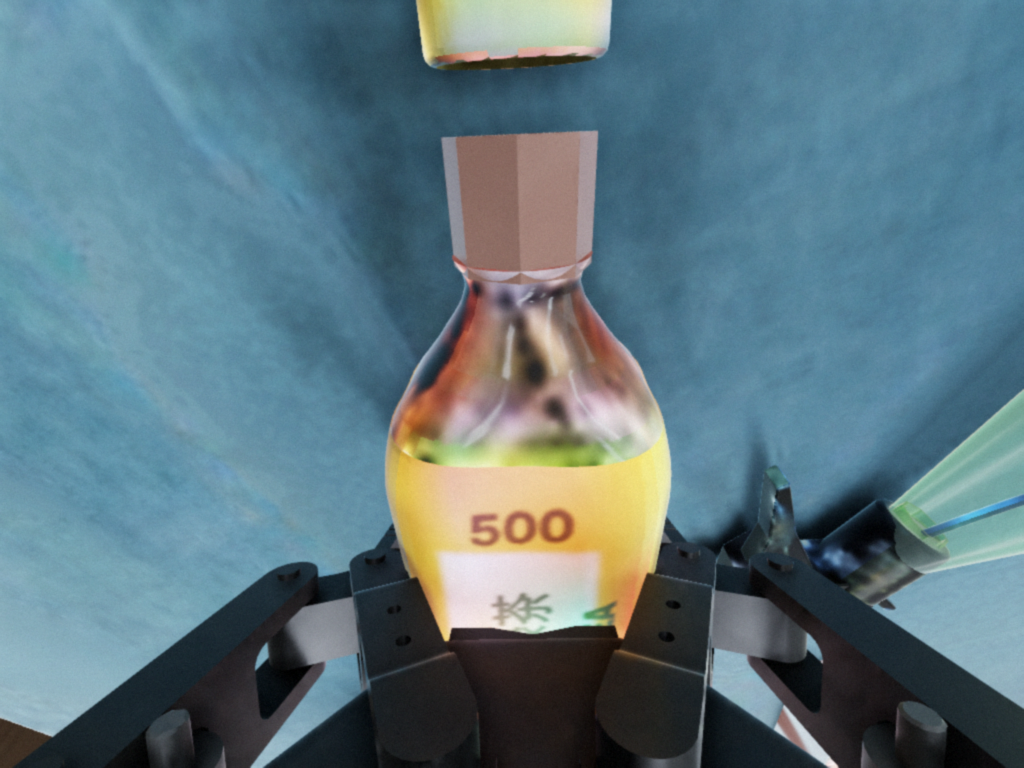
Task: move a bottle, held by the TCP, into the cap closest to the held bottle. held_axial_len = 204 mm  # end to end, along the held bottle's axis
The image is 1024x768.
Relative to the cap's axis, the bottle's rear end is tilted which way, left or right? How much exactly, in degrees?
Left, 1°
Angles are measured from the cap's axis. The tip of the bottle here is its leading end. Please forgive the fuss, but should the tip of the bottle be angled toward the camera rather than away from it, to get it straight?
Yes
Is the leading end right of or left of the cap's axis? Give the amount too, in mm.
Right, 0.1 mm
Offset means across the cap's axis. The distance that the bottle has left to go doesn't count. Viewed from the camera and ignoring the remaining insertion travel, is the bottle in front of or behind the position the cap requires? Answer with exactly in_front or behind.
in_front
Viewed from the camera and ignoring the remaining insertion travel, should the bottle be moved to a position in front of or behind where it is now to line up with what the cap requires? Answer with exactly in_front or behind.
behind
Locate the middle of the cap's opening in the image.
x=516, y=63
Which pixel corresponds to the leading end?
x=518, y=134
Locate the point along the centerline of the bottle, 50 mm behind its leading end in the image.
x=525, y=380
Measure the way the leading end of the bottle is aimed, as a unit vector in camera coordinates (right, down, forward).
[-0.04, -0.87, -0.50]
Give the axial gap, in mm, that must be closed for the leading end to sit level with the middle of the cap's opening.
10.7 mm
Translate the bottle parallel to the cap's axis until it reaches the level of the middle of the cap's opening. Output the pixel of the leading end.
x=516, y=59
